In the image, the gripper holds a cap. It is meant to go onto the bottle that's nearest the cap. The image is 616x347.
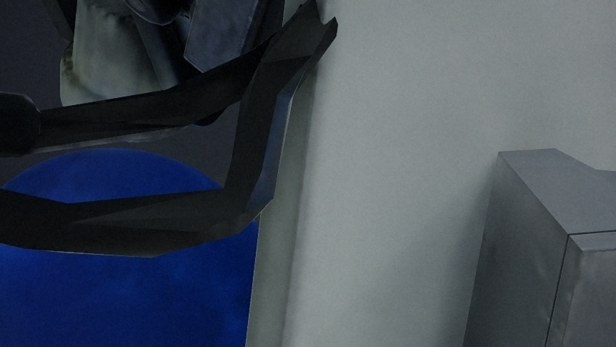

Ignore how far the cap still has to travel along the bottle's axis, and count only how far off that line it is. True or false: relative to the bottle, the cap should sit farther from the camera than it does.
False
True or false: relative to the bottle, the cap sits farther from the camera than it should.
True
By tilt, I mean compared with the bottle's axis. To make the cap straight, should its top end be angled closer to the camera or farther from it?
It should be angled farther from the camera.
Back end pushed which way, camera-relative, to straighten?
Away from the camera.
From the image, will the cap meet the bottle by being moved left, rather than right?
Yes
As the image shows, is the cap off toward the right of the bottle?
Yes
